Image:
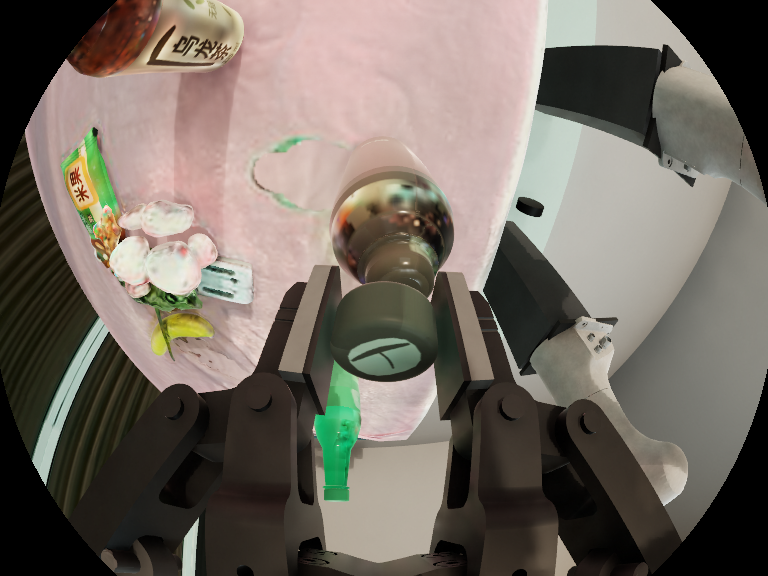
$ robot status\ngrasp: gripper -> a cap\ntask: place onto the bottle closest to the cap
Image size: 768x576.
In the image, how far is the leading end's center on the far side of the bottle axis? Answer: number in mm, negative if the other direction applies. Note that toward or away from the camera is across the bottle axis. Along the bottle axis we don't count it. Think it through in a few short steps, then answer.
Leading end at (386, 316), bottle at (402, 292)
Gap along the axis ≈ 16.3 mm
Pushed straight on, it lands at (382, 281)
Its miss has a component of 13.7 px to the near side
Scale that way ≈ 2.16 px/mm
Offset = 13.7 / 2.16 = 6.3 mm
So: -6.3
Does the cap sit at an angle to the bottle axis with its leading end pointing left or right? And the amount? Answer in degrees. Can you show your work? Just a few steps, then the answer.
Leading end at (386, 316)
10 mm back along its center line: (385, 342)
If it were straight, that would be at (388, 342)
The difference has a component of 3.2 px left
At about 3.64 px/mm, that's 3.2 / 3.64 = 0.9 mm
Its tail end leans asin(0.9 / 10) = 5° that way, so its leading end points right
So: Right, 5°
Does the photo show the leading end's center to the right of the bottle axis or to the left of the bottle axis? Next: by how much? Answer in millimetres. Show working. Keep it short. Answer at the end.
Leading end at (386, 316), bottle at (402, 292)
Gap along the axis ≈ 16.3 mm
Pushed straight on, it lands at (382, 281)
Its miss has a component of 17.9 px left
Scale that way ≈ 2.84 px/mm
Offset = 17.9 / 2.84 = 6.3 mm
So: Left, 6.3 mm
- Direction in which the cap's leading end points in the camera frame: [0.02, -0.66, 0.75]
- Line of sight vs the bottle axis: 42°
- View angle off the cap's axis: 47°
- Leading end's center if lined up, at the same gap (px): (408, 326)
